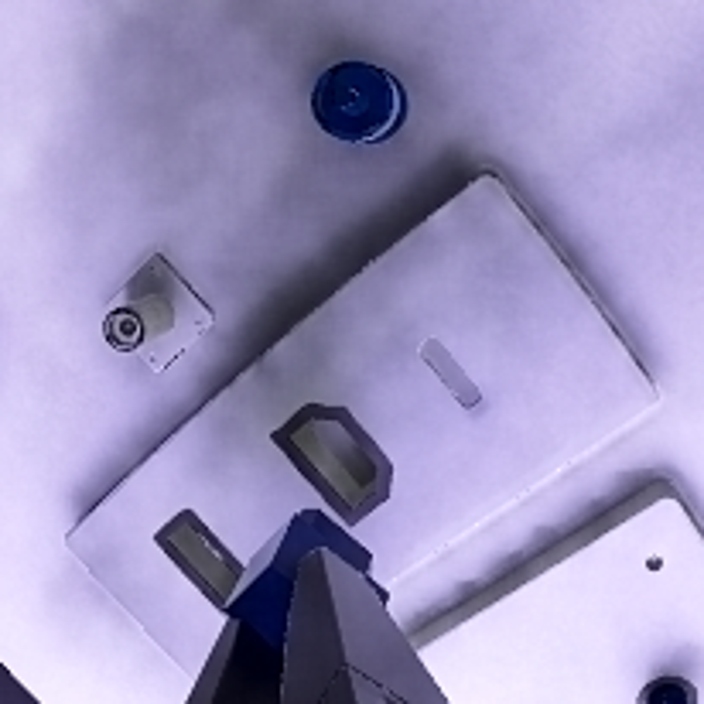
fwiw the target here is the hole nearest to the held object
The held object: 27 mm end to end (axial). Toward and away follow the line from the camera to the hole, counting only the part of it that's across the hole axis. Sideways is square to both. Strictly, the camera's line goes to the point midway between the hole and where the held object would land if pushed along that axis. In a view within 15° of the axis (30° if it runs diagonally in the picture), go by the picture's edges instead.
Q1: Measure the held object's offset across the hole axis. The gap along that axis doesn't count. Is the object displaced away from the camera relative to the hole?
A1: Yes
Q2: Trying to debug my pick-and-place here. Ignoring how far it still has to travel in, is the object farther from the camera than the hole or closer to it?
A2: Farther
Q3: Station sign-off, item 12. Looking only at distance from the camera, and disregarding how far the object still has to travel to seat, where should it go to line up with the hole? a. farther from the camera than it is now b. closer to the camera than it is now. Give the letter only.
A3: b
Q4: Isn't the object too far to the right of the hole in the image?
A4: Yes
